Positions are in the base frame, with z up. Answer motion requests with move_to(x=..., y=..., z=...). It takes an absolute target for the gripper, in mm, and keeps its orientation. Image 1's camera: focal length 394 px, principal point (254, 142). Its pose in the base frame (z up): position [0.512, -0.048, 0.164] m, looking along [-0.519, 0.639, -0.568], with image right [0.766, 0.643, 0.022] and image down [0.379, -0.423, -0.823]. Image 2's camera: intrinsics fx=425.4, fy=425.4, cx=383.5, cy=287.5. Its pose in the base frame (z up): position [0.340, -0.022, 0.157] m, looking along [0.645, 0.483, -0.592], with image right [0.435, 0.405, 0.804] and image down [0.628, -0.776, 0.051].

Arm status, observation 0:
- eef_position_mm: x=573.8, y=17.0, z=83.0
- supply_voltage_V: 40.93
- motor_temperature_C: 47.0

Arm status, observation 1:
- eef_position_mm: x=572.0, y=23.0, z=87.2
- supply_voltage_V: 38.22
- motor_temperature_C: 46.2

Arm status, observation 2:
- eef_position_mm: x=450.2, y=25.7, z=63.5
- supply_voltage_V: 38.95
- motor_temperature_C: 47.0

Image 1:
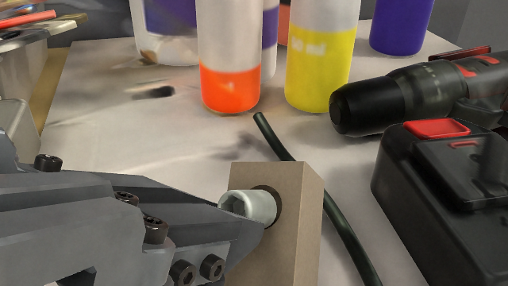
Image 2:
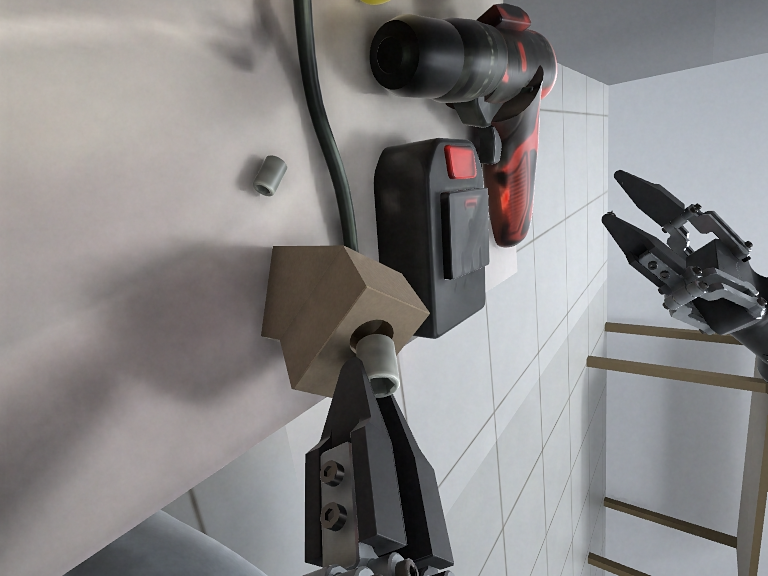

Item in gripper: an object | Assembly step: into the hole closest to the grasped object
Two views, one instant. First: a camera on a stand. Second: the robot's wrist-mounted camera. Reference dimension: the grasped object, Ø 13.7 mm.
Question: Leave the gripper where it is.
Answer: move_to(x=450.2, y=25.7, z=63.5)
